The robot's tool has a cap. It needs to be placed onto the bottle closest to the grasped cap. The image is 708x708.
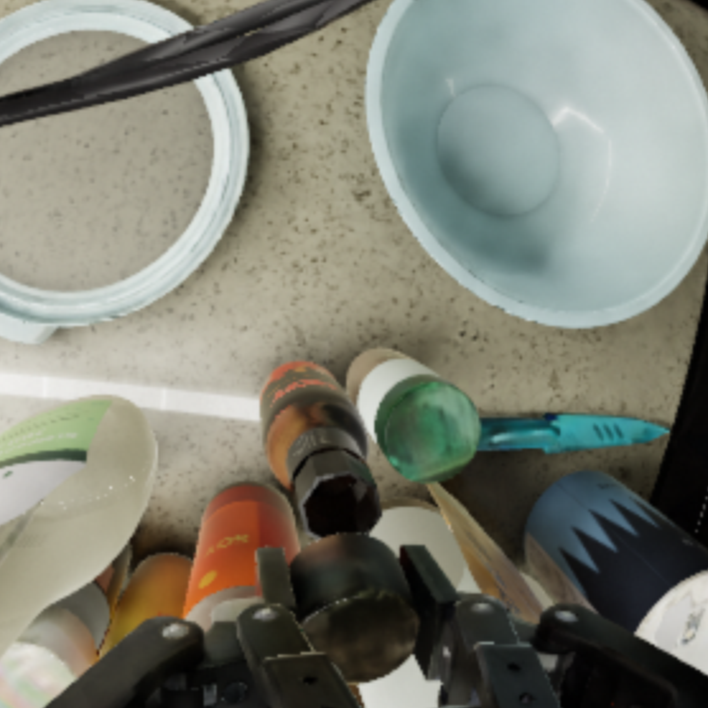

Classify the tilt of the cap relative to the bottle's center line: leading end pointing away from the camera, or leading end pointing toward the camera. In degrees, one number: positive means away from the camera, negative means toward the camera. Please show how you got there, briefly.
If it were straight, the cap would be seen about 31° from end-on
It's seen about 41° from end-on
Its rear end leans 41 - 31 = 10° away from the camera, so its leading end points toward the camera
So: -10

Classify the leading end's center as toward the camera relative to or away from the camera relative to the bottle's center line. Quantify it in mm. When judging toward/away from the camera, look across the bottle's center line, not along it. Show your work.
Leading end at (342, 581), bottle at (341, 509)
Gap along the axis ≈ 35.9 mm
Pushed straight on, it lands at (327, 527)
Its miss has a component of 12.5 px away from the camera
Scale that way ≈ 2.74 px/mm
Offset = 12.5 / 2.74 = 4.6 mm
So: 4.6 mm away

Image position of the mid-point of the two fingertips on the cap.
(339, 577)
